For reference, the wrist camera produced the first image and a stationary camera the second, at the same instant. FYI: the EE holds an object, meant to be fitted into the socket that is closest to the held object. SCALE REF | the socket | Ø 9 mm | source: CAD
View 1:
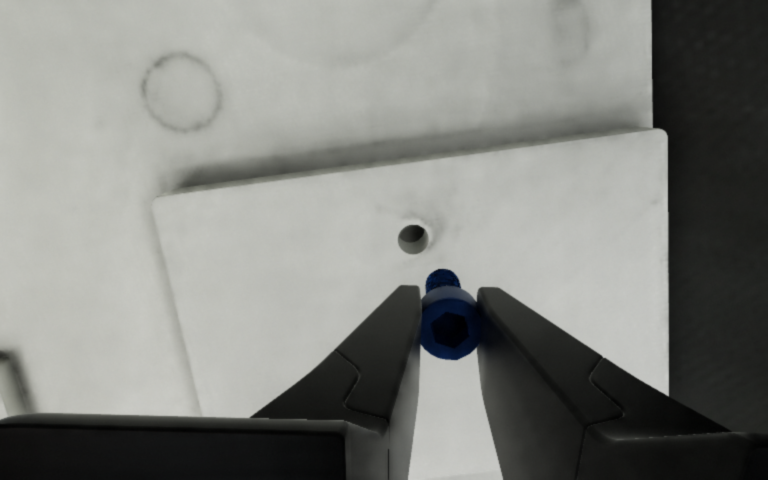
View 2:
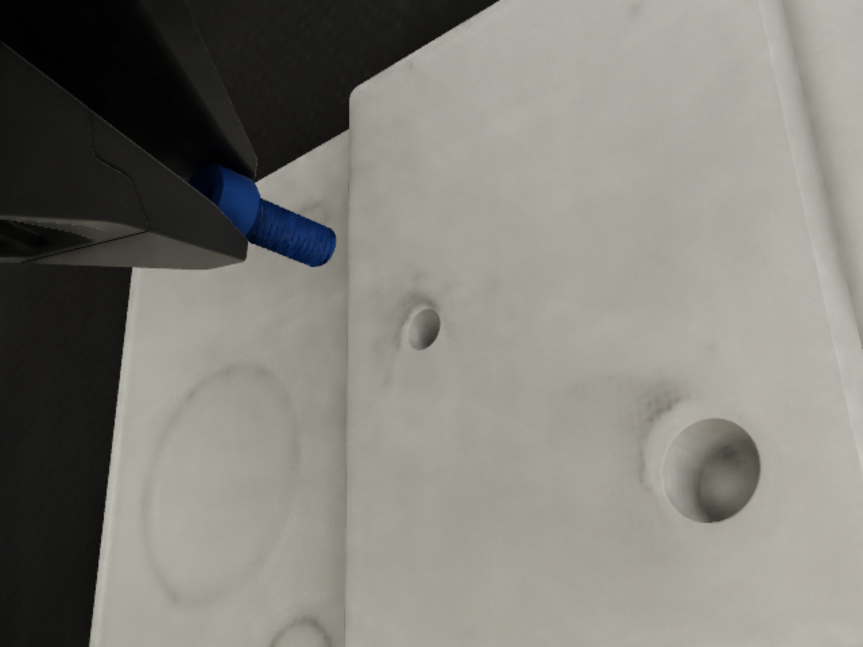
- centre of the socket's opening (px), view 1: (413, 239)
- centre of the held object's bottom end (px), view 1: (442, 284)
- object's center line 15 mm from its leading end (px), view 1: (446, 306)
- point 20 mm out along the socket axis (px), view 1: (418, 258)
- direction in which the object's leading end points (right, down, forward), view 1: [0.05, -0.23, 0.97]
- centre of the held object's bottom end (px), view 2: (321, 247)
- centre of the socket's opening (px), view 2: (423, 329)
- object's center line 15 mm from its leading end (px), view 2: (259, 222)
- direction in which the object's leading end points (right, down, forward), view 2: [0.66, 0.26, 0.70]
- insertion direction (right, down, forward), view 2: [0.65, 0.32, 0.69]
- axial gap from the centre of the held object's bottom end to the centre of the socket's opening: 33 mm
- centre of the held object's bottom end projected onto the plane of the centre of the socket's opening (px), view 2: (434, 305)
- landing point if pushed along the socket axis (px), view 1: (429, 248)
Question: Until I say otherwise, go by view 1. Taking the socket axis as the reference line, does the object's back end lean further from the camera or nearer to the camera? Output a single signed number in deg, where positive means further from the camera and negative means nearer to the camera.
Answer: -2
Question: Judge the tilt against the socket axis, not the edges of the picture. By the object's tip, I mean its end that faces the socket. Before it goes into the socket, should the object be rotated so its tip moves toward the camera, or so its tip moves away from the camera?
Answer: It should be rotated so its tip moves toward the camera.
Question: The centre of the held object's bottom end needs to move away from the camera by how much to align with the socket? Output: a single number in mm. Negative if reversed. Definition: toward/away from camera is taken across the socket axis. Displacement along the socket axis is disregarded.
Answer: -4
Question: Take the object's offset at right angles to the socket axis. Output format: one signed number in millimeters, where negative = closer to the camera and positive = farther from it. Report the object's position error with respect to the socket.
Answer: 4
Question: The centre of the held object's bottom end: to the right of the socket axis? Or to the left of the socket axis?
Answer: right
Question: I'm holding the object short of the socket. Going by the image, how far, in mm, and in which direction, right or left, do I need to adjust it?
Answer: 4 mm, left
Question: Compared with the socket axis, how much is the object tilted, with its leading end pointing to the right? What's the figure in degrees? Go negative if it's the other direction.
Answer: +3
